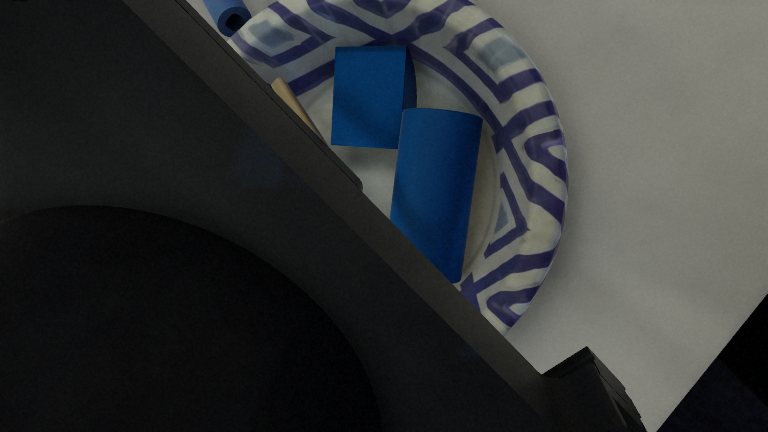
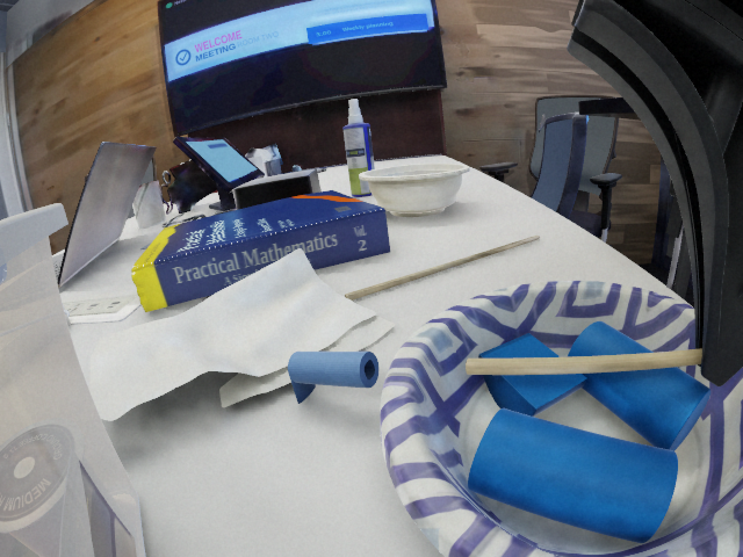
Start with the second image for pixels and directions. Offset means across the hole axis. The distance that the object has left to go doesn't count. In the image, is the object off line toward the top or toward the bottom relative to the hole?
Toward the top
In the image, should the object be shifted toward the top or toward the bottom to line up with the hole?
Toward the bottom
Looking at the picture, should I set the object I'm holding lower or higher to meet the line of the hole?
lower
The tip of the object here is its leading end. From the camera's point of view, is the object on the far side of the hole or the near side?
The far side
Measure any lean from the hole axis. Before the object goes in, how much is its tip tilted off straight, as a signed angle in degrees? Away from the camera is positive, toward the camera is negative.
-3°
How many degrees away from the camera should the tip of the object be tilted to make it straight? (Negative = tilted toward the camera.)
3°
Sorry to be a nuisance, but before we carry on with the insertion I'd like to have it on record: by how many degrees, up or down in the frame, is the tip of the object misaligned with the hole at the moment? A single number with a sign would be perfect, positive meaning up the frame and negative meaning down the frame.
+2°
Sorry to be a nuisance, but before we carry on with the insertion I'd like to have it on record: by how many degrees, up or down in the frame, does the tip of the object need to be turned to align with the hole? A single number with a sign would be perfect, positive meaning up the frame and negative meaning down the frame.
-2°
